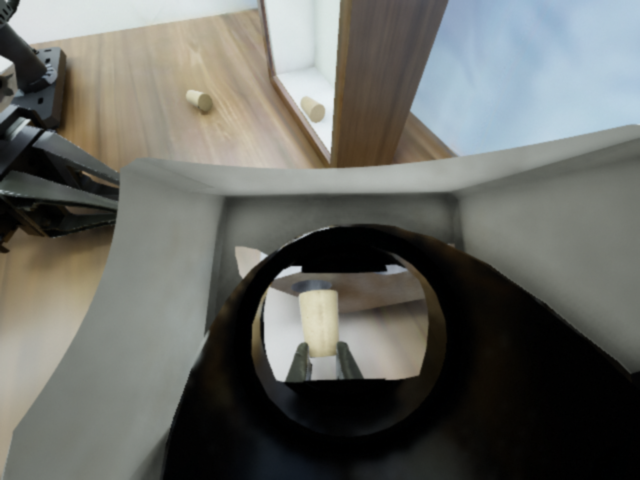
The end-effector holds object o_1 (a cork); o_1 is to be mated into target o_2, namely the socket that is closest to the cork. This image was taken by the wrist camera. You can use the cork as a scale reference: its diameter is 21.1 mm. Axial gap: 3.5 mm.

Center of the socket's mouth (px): [311, 286]
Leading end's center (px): [318, 293]
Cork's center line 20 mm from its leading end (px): [321, 333]
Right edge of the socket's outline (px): [331, 285]
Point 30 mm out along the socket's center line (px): [314, 347]
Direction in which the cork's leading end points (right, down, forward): [-0.08, -0.91, 0.41]
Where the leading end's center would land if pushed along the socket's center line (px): [317, 287]
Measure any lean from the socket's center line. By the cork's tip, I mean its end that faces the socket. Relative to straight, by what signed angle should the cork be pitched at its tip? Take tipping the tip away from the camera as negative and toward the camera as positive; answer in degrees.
-5°
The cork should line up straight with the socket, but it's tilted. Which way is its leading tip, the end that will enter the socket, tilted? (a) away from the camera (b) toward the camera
b
